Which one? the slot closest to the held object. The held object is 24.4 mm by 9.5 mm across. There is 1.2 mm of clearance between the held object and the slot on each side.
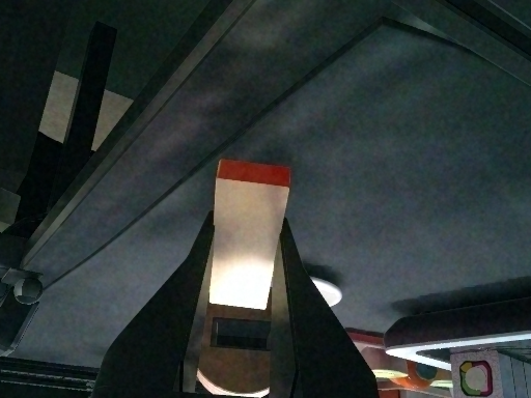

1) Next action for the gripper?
Swing the held object's rear end 18° toward the bottom of the picture, pivoting on its leading end. Twist it 2° counterclockwise, as seen from its rear end. Shift the held object 4.3 mm right and 10.5 mm toward the bottom of the picture. Then guide it straight in.
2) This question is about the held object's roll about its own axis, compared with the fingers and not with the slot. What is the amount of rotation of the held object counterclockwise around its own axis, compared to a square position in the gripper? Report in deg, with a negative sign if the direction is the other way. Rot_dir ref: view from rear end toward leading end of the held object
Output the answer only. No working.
-2
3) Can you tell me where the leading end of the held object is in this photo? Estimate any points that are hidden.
(238, 297)
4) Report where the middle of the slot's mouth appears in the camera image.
(244, 334)
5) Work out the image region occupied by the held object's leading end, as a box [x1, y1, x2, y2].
[209, 284, 267, 309]
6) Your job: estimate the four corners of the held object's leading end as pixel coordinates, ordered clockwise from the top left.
(212, 284), (267, 291), (265, 309), (209, 303)
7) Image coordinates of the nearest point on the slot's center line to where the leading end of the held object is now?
(248, 321)
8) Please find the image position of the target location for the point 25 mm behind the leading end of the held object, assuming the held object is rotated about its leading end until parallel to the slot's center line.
(241, 280)
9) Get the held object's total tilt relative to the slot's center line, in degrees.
18
